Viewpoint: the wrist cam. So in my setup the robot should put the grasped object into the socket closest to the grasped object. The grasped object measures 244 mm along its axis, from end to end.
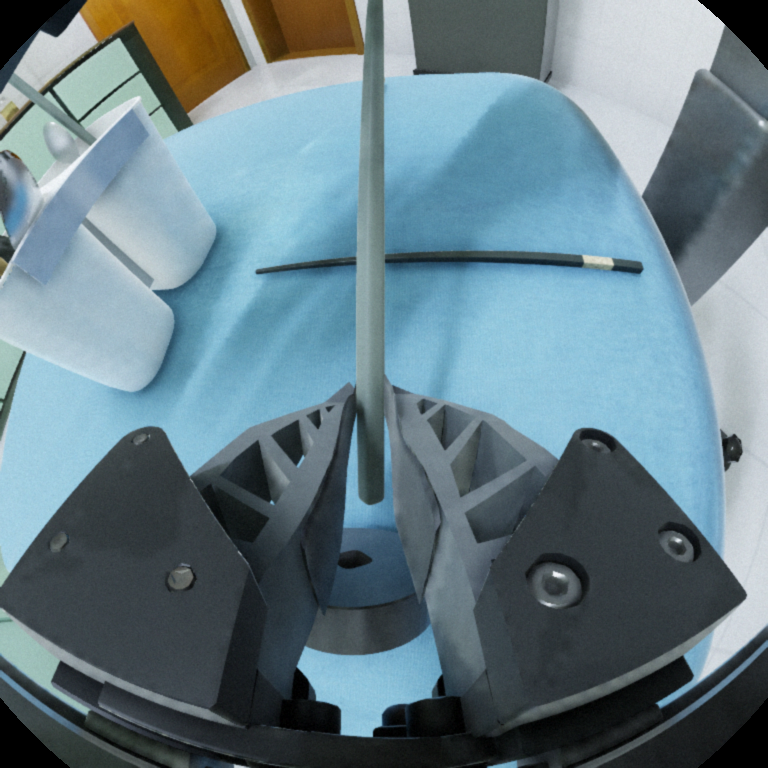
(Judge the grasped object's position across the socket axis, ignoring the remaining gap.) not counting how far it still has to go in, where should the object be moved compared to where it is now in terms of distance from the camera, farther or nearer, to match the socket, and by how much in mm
farther, 3.3 mm

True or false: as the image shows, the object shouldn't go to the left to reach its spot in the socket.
False

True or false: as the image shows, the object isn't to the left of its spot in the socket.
True

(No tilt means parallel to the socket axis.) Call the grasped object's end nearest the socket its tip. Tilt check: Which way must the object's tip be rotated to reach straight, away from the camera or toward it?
The tip must be rotated 12° toward the camera.
